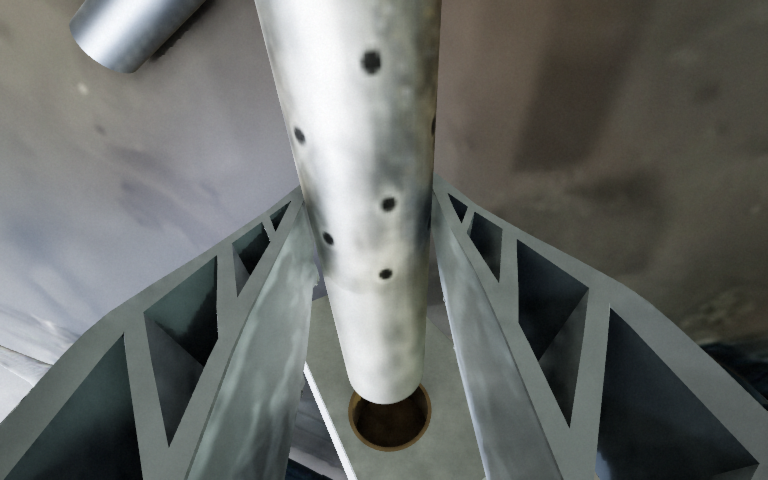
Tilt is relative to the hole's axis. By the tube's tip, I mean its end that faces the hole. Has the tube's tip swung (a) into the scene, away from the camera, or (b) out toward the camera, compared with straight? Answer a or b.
a
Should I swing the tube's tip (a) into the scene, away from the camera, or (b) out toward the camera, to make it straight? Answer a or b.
b
